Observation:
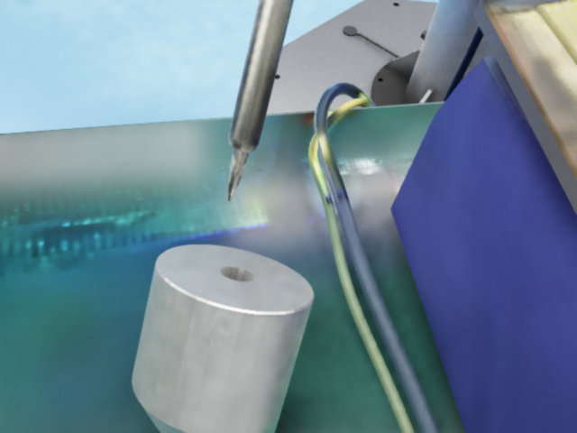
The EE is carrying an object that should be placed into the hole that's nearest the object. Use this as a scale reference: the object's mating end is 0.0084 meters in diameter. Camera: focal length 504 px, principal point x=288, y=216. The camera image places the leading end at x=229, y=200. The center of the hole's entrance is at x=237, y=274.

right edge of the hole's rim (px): x=254, y=278
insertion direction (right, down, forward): [-0.25, 0.94, 0.23]
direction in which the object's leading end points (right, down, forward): [-0.25, 0.95, 0.20]

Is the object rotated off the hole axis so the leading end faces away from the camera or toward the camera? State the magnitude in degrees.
toward, 2°

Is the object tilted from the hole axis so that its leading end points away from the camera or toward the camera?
toward

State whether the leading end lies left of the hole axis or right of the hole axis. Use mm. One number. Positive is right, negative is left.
-6.9

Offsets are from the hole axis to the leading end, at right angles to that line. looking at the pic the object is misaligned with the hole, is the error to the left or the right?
to the left

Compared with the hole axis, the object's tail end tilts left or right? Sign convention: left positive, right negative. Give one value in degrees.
0
